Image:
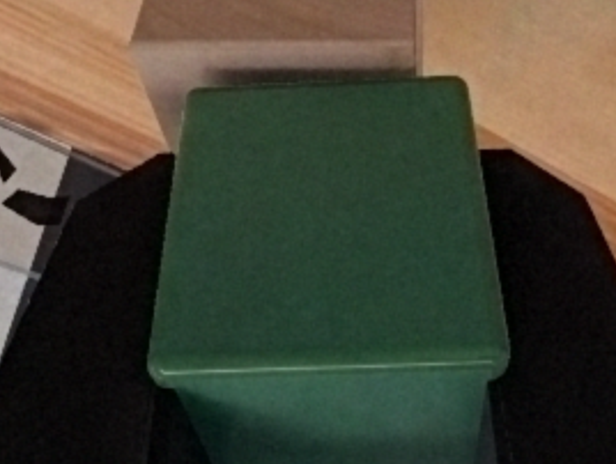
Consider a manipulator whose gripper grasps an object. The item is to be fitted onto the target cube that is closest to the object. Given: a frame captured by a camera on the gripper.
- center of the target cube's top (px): (286, 129)
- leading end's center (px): (333, 157)
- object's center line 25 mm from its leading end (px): (336, 393)
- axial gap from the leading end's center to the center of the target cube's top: 1.7 mm
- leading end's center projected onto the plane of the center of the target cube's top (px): (334, 144)
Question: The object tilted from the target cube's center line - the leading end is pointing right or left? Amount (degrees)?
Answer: left, 5°
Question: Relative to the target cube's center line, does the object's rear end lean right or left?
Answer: right
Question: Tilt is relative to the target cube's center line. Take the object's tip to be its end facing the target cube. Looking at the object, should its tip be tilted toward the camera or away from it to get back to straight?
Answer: toward
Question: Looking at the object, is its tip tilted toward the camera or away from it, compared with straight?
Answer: away
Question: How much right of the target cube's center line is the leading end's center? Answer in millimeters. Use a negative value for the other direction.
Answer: 5.6
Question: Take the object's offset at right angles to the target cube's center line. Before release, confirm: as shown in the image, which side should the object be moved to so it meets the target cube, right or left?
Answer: Left
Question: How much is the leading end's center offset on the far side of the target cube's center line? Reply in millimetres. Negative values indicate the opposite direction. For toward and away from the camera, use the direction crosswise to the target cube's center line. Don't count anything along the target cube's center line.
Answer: 1.8
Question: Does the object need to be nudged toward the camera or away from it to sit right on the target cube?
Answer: Toward it
